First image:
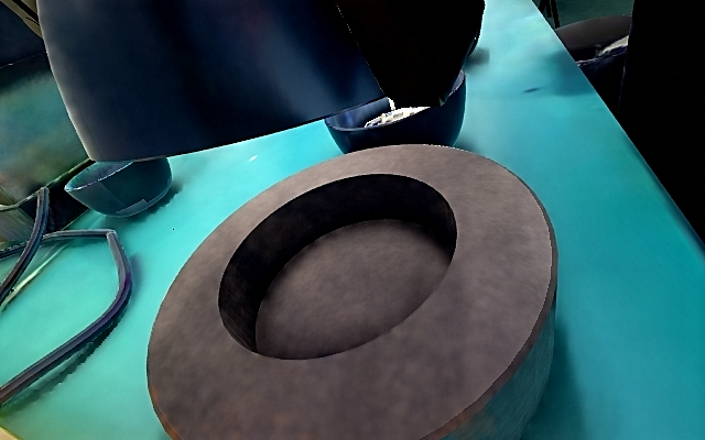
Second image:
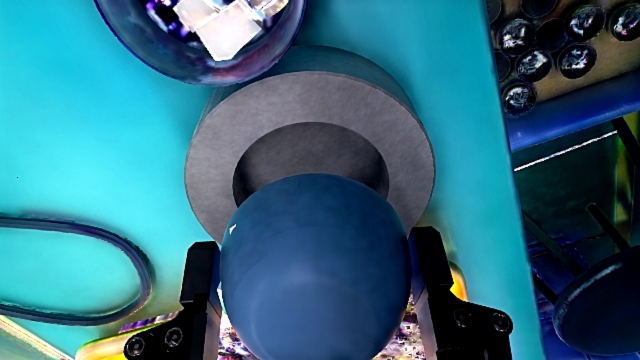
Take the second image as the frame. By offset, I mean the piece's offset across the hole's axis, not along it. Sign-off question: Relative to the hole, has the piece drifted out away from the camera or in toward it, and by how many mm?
In toward the camera, 1.2 mm
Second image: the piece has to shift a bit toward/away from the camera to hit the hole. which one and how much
away, 1.2 mm
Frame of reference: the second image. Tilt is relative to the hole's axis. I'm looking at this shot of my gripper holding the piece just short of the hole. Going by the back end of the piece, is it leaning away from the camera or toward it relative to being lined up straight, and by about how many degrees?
Toward the camera, 11.5°
